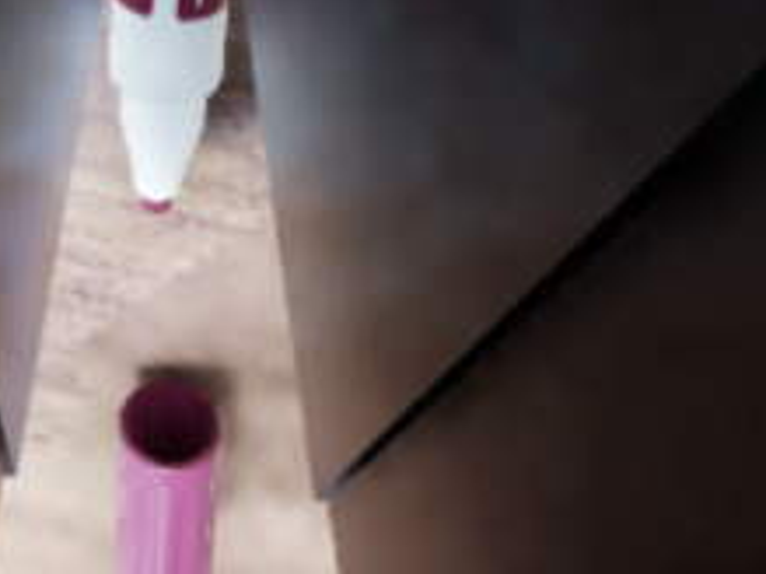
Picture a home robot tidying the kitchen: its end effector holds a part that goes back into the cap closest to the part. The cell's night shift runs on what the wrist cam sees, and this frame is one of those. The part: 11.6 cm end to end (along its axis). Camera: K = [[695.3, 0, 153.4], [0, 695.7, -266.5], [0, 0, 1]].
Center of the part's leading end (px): [155, 211]
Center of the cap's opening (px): [170, 420]
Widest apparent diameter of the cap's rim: 89 px
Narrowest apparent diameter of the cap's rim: 77 px
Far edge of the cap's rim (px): [171, 383]
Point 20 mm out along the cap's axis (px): [177, 289]
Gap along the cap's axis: 35.7 mm
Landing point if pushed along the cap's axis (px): [141, 456]

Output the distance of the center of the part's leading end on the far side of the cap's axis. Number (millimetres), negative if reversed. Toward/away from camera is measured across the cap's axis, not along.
-6.5

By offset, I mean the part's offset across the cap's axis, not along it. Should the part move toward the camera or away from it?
away

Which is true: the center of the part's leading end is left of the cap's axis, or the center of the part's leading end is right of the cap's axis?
Left

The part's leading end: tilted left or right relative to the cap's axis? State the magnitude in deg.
1° left

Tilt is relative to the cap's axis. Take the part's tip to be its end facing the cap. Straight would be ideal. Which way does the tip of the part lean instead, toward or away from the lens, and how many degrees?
Away from the lens, 12°
